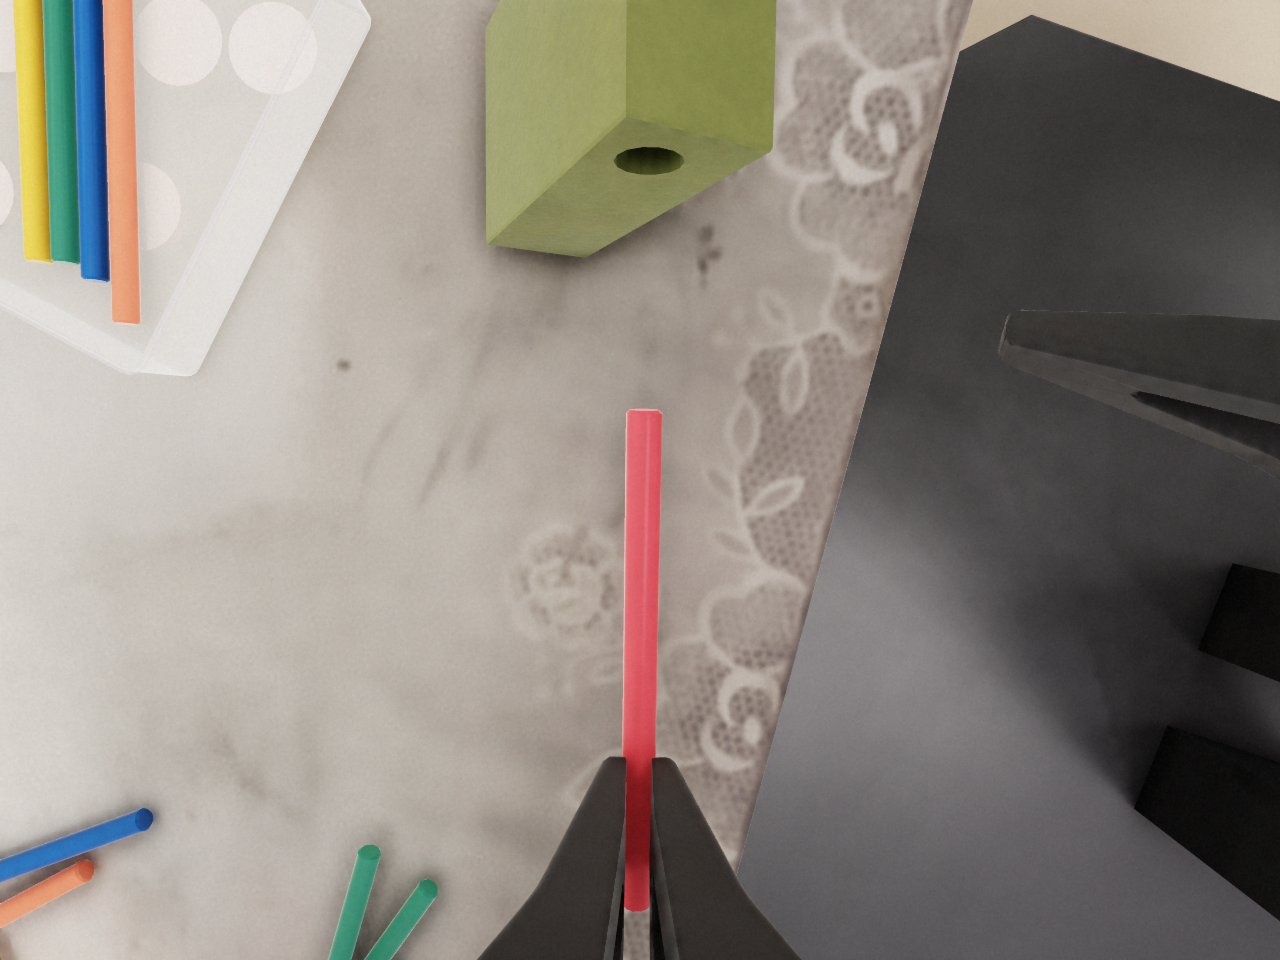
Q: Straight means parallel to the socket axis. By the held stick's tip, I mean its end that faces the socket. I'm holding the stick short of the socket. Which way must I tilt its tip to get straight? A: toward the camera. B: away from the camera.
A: B
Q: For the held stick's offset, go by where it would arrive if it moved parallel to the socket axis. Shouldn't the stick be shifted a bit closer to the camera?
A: No
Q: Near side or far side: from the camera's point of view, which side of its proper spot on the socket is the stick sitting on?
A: Near side
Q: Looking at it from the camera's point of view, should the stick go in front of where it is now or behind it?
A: behind
